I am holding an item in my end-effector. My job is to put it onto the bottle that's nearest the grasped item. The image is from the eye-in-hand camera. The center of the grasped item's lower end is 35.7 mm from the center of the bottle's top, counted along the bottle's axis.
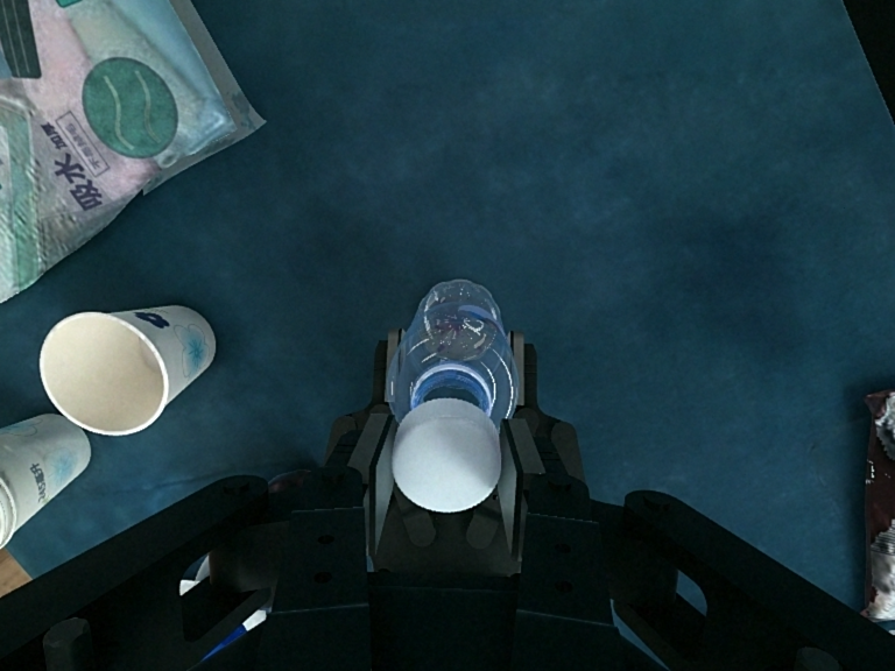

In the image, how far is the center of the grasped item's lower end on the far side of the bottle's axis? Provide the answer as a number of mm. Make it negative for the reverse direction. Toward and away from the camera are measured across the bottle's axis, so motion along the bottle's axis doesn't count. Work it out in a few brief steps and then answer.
Leading end at (447, 445), bottle at (450, 416)
Gap along the axis ≈ 35.7 mm
Pushed straight on, it lands at (451, 403)
Its miss has a component of 12.9 px closer to the camera
Scale that way ≈ 2.57 px/mm
Offset = 12.9 / 2.57 = 5.0 mm
Answer: -5.0
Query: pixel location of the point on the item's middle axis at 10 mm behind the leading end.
(446, 463)
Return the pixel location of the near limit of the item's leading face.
(451, 397)
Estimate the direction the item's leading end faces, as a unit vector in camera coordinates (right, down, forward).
[0.02, -0.31, 0.95]
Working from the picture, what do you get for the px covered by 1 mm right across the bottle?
2.7
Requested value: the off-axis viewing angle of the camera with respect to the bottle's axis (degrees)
22
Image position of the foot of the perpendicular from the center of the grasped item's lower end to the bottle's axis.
(445, 460)
